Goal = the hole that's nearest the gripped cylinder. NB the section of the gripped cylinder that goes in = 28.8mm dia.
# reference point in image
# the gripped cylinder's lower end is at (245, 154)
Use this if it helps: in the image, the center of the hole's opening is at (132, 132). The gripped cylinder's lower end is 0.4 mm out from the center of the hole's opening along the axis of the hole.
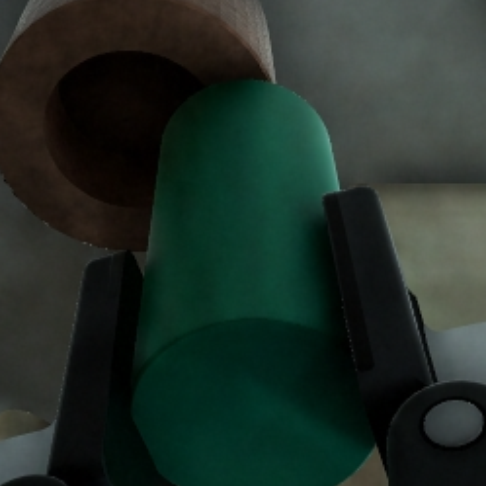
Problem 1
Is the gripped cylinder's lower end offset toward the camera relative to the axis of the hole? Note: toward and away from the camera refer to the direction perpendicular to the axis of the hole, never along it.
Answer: no

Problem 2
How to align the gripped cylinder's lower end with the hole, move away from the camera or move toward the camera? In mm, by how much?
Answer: toward, 3.2 mm
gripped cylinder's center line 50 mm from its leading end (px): (256, 360)
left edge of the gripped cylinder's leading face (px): (160, 151)
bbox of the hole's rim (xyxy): [43, 50, 222, 207]
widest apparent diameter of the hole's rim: 180 px
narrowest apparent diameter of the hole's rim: 156 px
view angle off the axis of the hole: 29 degrees
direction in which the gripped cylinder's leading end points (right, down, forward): [0.03, -0.46, 0.89]
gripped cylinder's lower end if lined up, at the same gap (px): (132, 133)
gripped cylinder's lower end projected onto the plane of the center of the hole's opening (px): (245, 153)
